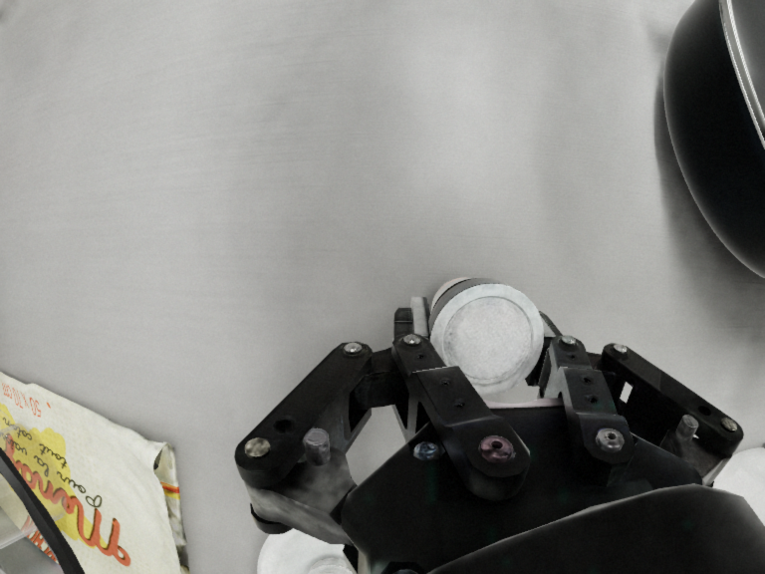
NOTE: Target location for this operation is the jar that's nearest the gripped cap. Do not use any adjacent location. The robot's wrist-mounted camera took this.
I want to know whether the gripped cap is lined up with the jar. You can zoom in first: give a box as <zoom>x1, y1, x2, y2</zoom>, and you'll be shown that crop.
<zoom>370, 210, 570, 410</zoom>
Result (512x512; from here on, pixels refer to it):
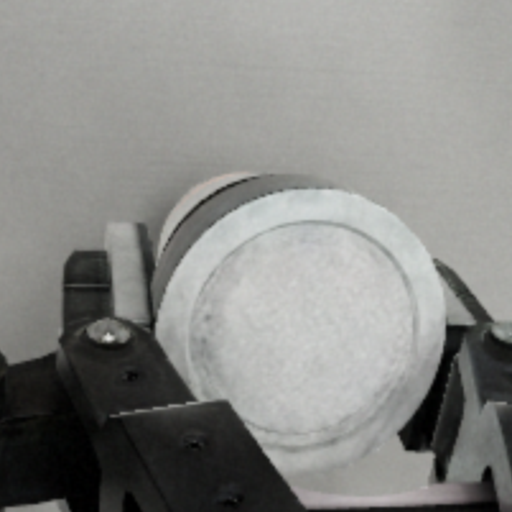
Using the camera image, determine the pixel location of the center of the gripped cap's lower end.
[284, 313]
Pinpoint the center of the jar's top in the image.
[275, 299]
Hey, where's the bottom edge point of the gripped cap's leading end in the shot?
[275, 442]
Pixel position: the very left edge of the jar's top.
[150, 298]
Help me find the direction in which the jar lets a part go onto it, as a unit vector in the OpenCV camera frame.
[0.14, -0.03, 0.99]
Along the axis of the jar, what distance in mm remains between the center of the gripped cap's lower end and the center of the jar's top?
Hard to tell when looking along the axis: probably 6 to 24 mm. A look from the side would settle it.
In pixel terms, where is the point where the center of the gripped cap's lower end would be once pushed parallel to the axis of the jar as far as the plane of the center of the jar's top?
[272, 297]
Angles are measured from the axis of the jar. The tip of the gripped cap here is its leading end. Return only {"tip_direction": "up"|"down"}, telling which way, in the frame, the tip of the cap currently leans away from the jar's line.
{"tip_direction": "up"}
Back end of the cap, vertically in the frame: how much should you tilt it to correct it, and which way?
8°, up
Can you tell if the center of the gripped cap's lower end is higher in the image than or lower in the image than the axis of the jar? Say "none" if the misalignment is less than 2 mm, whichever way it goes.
none
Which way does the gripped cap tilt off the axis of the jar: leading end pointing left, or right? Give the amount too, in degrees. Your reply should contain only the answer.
left, 7°
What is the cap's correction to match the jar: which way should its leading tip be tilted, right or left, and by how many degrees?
Right, 7 degrees
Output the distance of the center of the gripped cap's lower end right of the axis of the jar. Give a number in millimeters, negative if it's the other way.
-0.5
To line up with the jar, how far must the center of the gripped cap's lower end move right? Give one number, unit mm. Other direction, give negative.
0.5
